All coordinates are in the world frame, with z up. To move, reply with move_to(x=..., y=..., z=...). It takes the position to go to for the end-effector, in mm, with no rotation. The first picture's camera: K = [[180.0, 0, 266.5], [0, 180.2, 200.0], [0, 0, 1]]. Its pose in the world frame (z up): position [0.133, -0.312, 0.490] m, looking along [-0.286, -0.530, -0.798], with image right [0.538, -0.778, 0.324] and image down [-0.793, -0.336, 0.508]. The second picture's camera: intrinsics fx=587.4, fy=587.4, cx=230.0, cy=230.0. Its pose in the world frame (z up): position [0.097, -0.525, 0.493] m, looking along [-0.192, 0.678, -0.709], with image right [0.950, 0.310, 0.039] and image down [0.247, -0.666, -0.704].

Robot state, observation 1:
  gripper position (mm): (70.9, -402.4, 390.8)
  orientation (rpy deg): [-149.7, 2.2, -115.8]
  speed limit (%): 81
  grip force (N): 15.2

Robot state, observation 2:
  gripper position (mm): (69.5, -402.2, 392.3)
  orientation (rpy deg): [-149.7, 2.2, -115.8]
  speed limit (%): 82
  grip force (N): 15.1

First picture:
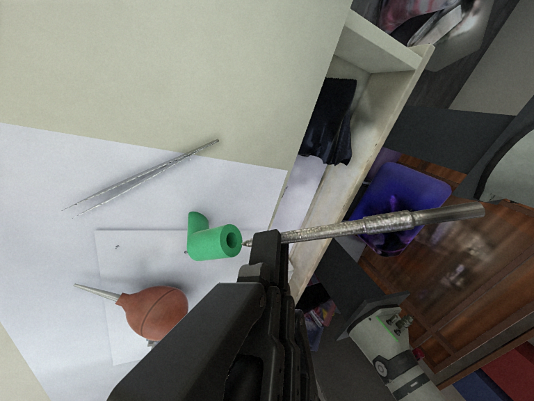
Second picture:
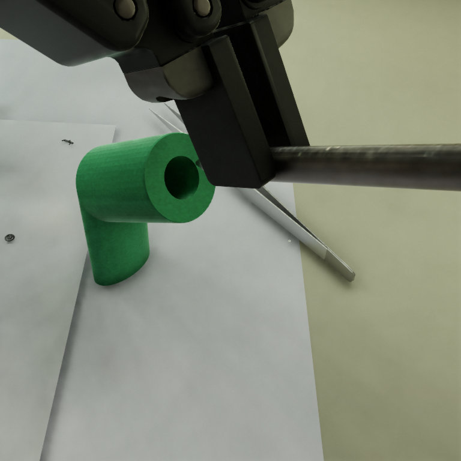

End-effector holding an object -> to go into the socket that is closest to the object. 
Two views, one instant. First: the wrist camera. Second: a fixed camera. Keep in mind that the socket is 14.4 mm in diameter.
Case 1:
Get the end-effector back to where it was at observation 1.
move_to(x=70.9, y=-402.4, z=390.8)

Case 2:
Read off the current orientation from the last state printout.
[-149.7, 2.2, -115.8]

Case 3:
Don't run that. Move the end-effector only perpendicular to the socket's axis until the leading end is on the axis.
move_to(x=72.5, y=-402.2, z=388.0)

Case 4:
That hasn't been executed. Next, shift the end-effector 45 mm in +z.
move_to(x=69.5, y=-402.2, z=437.3)
